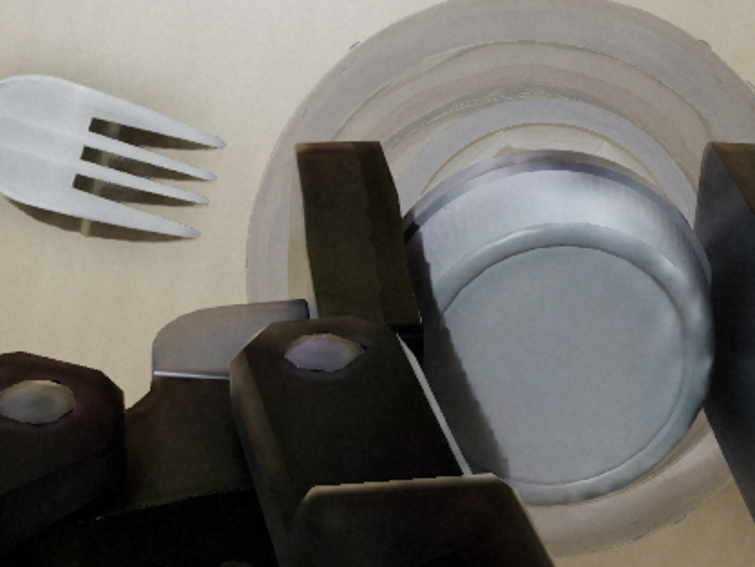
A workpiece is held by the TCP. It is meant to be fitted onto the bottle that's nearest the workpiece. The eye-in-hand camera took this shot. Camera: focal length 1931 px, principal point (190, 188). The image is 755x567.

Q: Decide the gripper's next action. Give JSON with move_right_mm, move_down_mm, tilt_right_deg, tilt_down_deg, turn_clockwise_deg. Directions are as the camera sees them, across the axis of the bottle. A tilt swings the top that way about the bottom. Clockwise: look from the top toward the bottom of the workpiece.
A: {"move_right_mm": 0.4, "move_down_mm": -4.6, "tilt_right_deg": -7, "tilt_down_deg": -22, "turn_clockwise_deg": 0}
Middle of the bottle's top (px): (540, 262)
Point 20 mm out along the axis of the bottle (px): (543, 257)
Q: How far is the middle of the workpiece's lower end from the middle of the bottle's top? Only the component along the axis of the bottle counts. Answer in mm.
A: Hard to tell from nearly end-on: roughly 2 to 21 mm. A side view would settle it.
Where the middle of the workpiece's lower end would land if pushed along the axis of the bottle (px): (536, 313)
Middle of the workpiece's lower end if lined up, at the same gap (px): (541, 260)
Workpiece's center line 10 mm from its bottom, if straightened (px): (538, 314)
